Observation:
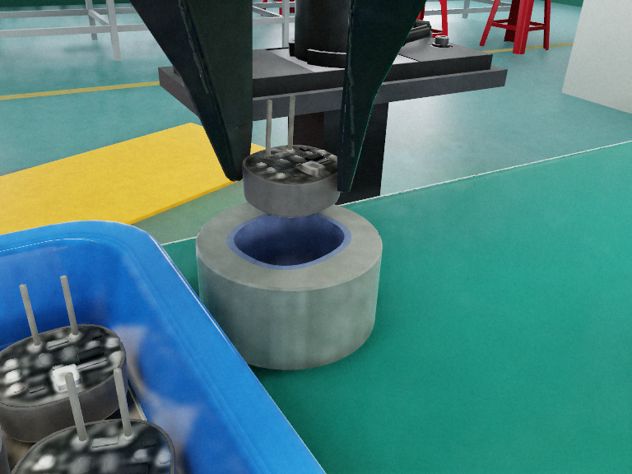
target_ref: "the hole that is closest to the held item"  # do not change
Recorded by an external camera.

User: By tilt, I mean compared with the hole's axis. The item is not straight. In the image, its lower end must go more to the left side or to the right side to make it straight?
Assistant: right
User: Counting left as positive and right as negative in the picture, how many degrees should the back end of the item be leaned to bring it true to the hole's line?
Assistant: 2°
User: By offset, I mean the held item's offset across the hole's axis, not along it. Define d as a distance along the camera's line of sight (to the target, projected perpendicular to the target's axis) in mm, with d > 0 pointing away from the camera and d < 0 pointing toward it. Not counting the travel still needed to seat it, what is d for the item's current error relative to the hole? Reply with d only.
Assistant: 12
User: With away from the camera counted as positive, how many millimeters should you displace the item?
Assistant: -12 mm
